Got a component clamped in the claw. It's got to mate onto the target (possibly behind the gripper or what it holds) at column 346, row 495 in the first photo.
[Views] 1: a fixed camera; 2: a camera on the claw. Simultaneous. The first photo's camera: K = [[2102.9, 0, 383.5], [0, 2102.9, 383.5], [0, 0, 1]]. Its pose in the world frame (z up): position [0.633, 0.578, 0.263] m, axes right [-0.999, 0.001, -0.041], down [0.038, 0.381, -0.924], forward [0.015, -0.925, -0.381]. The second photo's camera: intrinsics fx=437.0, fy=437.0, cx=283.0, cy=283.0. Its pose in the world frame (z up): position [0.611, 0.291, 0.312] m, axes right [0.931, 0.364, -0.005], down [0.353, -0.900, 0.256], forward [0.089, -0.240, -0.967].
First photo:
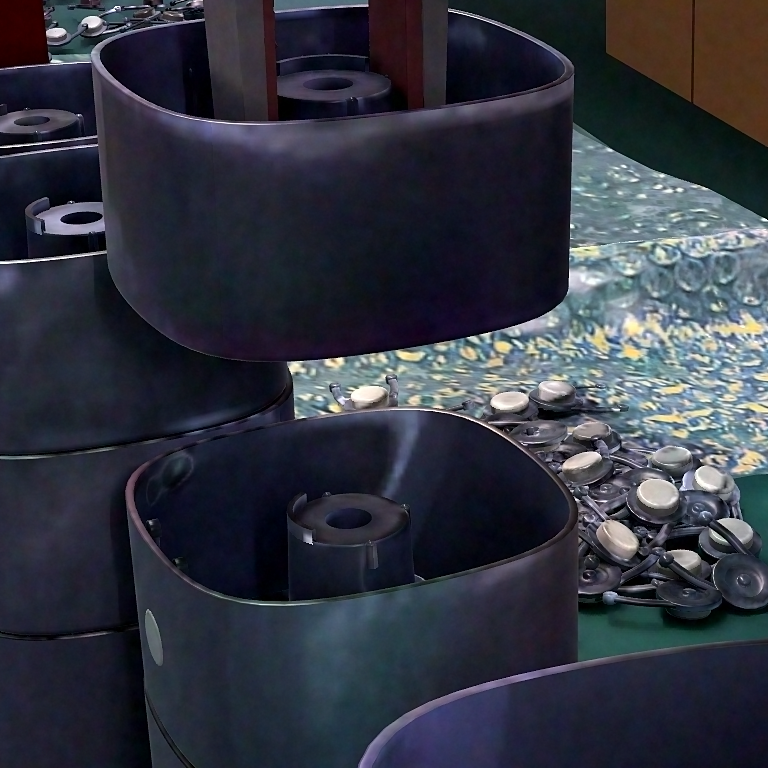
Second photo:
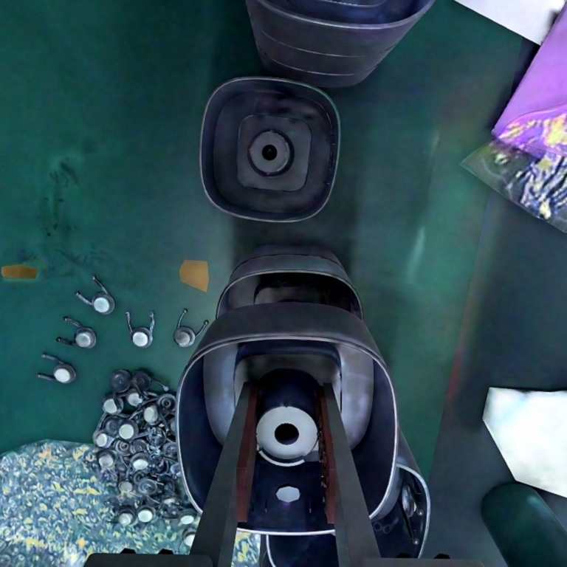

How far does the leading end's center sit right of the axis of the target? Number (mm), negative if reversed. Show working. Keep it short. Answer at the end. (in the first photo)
Leading end at (333, 278), target at (346, 495)
Gap along the axis ≈ 43.7 mm
Pushed straight on, it lands at (344, 485)
Its miss has a component of 1.3 px left
Scale that way ≈ 5.08 px/mm
Offset = 1.3 / 5.08 = 0.3 mm
Final answer: -0.3
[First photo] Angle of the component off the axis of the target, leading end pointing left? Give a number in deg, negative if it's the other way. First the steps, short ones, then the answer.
Leading end at (333, 278)
30 mm back along its center line: (329, 124)
If it were straight, that would be at (325, 124)
The difference has a component of 3.7 px right
At about 5.42 px/mm, that's 3.7 / 5.42 = 0.7 mm
Its back end leans asin(0.7 / 30) = 1° that way, so its leading end points left
Final answer: +1
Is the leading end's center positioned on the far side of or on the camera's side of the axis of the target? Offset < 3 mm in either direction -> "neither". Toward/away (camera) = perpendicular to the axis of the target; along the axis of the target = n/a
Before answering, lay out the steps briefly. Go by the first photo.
The first photo: leading end at (333, 278), target at (346, 495)
The second photo: leading end at (288, 386), target at (290, 341)
Let g be the gap along the axis, d the offset away from the first photo's camera, and s the offset to the right in the first photo
s ≈ -0.3 mm
In the first photo it looks 41.4 mm out along the axis: 0.9 g + 0.43 d = 41.4
In the second photo it looks 20.6 mm out along the axis: 0.38 g + 0.87 d - 0.33 s = 20.6
Solving: g = 43.9 mm, d = 4.4 mm
Final answer: Far side
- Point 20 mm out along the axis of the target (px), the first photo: (341, 401)
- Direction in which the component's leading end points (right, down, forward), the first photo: [0.02, 0.92, 0.38]
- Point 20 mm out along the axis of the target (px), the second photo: (290, 356)
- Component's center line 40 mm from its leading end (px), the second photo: (286, 437)
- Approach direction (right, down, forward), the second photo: [0.01, -0.26, 0.97]
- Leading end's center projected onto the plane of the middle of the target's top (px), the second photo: (287, 348)
